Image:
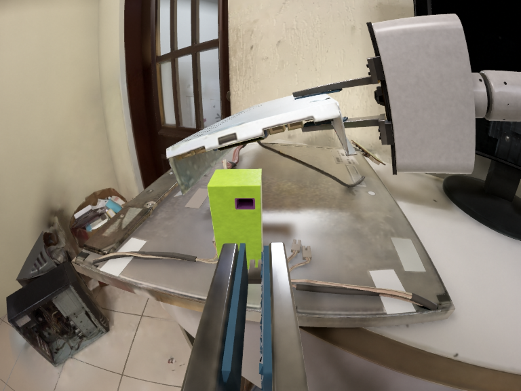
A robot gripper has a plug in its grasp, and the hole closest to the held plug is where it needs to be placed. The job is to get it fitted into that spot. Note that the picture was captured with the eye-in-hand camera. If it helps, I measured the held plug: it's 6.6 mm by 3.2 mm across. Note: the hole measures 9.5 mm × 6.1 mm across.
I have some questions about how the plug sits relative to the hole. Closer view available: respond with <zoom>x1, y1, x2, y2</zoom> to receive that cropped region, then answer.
<zoom>200, 160, 350, 310</zoom>
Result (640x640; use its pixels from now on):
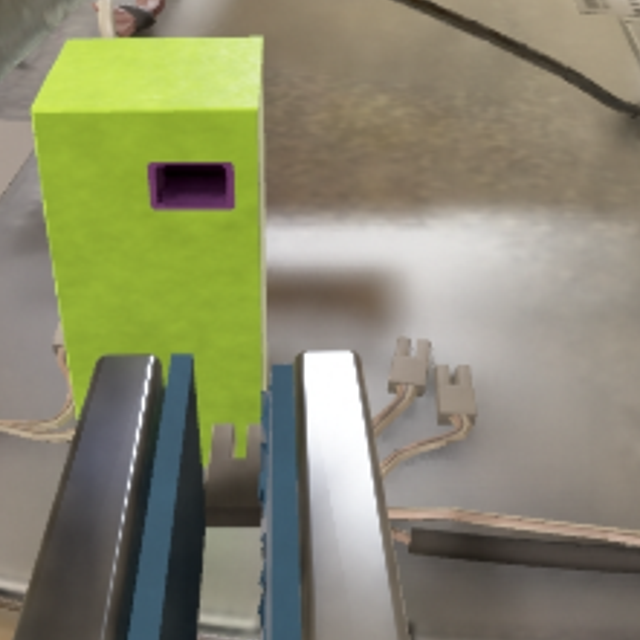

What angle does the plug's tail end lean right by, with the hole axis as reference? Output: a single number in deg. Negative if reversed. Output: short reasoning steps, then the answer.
Leading end at (242, 433)
10 mm back along its center line: (237, 497)
If it were straight, that would be at (238, 500)
The difference has a component of 1.4 px left
At about 9.82 px/mm, that's 1.4 / 9.82 = 0.1 mm
Its tail end leans asin(0.1 / 10) = 1° that way, so its leading end points right
Final answer: -1

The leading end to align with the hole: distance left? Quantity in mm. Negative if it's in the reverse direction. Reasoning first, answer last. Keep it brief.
Leading end at (242, 433), hole at (191, 186)
Gap along the axis ≈ 35.2 mm
Pushed straight in, it lands at (252, 255)
Its miss has a component of 67.6 px right
Scale that way ≈ 7.37 px/mm
Offset = 67.6 / 7.37 = 9.2 mm
Final answer: +9.2

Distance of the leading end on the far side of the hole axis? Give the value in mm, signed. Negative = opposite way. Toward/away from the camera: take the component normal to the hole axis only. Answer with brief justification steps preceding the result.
Leading end at (242, 433), hole at (191, 186)
Gap along the axis ≈ 35.2 mm
Pushed straight in, it lands at (252, 255)
Its miss has a component of 62.0 px to the far side
Scale that way ≈ 6.23 px/mm
Offset = 62.0 / 6.23 = 10.0 mm
Final answer: +10.0
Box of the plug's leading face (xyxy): [212, 422, 270, 444]
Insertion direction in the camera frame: [0.03, -0.47, 0.88]
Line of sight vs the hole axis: 30°
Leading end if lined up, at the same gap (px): (163, 356)
